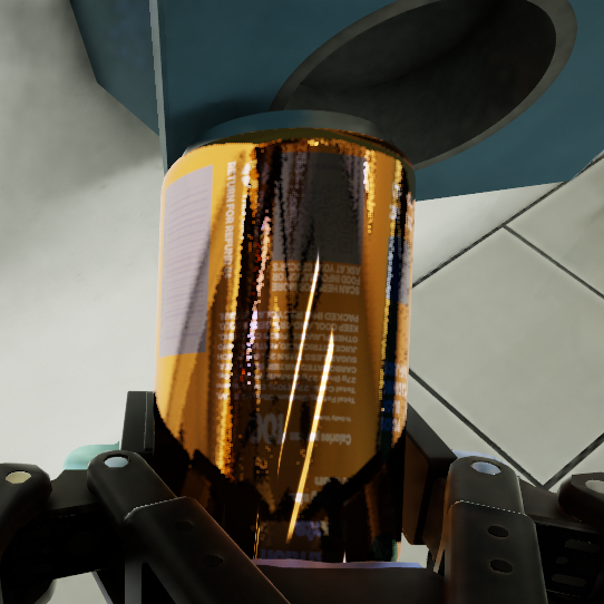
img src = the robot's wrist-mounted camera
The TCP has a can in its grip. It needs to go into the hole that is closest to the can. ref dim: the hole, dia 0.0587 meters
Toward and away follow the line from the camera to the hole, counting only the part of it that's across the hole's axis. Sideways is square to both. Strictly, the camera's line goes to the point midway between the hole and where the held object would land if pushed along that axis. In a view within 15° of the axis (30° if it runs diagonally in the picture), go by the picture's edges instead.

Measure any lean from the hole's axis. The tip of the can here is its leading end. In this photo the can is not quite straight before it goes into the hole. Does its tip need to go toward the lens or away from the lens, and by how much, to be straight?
Away from the lens, 7°
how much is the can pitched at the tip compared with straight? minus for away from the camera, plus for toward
+7°
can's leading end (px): (284, 157)
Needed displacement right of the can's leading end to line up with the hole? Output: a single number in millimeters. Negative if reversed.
+28
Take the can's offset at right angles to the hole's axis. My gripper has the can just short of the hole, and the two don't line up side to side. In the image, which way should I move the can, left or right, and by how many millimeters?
Right, 28 mm
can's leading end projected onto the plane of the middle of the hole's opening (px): (279, 129)
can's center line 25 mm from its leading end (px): (280, 263)
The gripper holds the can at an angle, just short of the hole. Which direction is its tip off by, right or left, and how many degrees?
Right, 12 degrees
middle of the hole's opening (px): (407, 103)
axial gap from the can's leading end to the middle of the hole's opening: 8 mm
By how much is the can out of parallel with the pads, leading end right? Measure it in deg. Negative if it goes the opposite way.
+1
